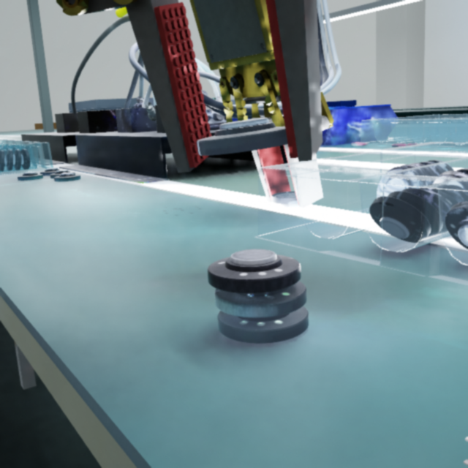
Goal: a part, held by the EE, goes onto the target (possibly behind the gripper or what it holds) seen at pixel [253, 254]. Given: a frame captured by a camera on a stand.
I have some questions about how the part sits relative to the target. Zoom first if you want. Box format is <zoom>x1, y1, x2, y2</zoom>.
<zoom>130, 50, 380, 300</zoom>
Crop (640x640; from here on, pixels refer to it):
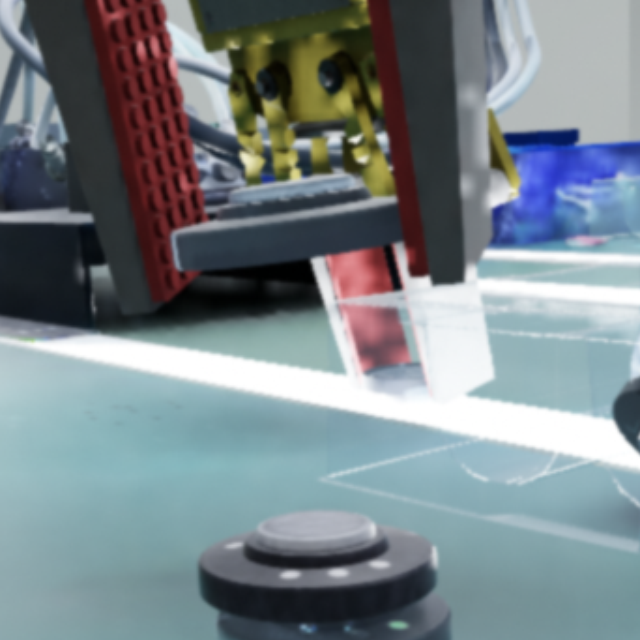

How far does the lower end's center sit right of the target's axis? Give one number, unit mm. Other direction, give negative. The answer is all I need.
-0.1
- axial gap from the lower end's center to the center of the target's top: 40.9 mm

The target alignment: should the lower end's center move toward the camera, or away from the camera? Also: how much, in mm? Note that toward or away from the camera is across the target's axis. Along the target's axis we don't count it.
away, 2.5 mm

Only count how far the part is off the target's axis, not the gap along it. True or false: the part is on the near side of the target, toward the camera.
True
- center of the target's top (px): [314, 523]
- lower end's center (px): [299, 251]
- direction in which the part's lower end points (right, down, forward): [0.14, 0.97, 0.21]
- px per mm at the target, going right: 6.6
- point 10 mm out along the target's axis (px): [311, 458]
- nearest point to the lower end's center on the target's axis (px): [300, 249]
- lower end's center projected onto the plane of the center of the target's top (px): [313, 527]

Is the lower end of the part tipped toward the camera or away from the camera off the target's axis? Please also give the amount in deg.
0°
